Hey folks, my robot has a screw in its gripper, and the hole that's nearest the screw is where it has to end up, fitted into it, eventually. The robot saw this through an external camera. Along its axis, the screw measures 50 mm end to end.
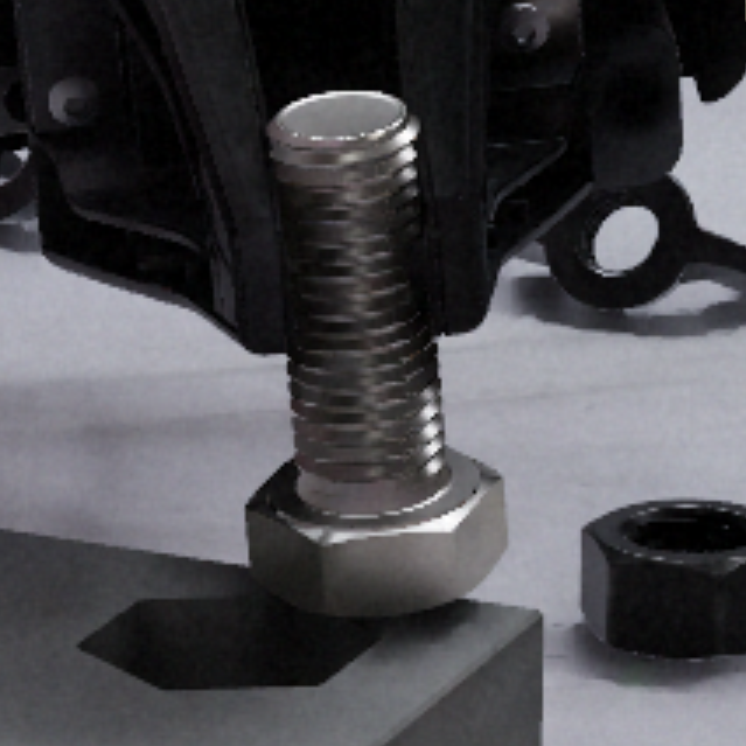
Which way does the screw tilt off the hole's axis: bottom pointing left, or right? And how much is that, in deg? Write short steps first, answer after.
Bottom at (380,570)
50 mm back along its center line: (341,116)
If it were straight, that would be at (382,98)
The difference has a component of 41.6 px left
At about 10.07 px/mm, that's 41.6 / 10.07 = 4.1 mm
Its tail end leans asin(4.1 / 50) = 5° that way, so its bottom points right
So: 5° right
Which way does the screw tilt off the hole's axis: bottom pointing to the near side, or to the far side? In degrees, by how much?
6° to the far side
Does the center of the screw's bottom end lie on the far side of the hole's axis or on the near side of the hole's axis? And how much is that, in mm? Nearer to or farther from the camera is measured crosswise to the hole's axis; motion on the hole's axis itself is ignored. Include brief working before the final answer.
Bottom at (380,570), hole at (228,642)
Gap along the axis ≈ 2.6 mm
Pushed straight in, it lands at (380,594)
Its miss has a component of 47.5 px to the far side
Scale that way ≈ 3.35 px/mm
Offset = 47.5 / 3.35 = 14.2 mm
So: 14.2 mm to the far side
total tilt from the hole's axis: 7°
